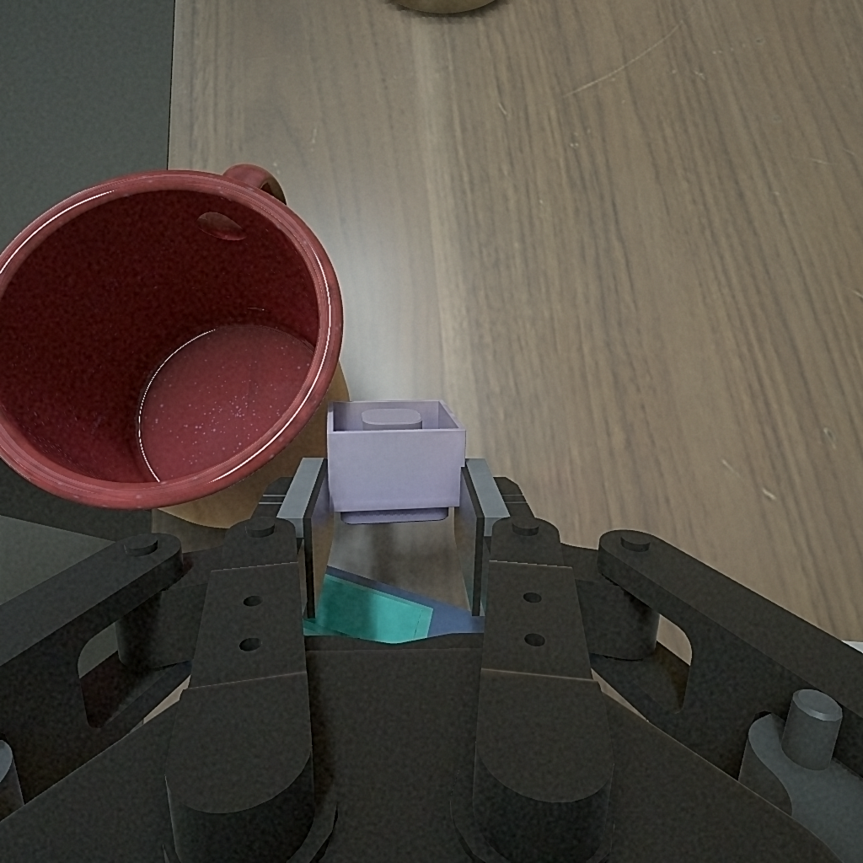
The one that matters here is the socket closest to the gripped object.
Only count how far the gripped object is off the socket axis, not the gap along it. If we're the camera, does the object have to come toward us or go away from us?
toward us

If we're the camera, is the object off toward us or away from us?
away from us

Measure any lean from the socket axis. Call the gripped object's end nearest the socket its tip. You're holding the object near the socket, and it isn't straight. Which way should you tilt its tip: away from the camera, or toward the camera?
toward

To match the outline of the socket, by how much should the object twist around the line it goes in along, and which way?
Clockwise, 16°.

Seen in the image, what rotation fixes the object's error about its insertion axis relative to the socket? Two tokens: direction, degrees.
clockwise 16

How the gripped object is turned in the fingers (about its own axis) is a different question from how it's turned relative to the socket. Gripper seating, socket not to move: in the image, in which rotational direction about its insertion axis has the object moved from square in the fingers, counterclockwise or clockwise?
Counterclockwise

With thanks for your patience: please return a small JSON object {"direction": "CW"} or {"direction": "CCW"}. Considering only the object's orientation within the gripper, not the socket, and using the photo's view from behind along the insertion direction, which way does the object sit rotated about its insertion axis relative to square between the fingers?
{"direction": "CCW"}

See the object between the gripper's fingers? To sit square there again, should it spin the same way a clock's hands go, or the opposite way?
It should spin the same way as a clock's hands, by 6°.

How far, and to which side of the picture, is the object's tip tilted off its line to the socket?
15° to the right
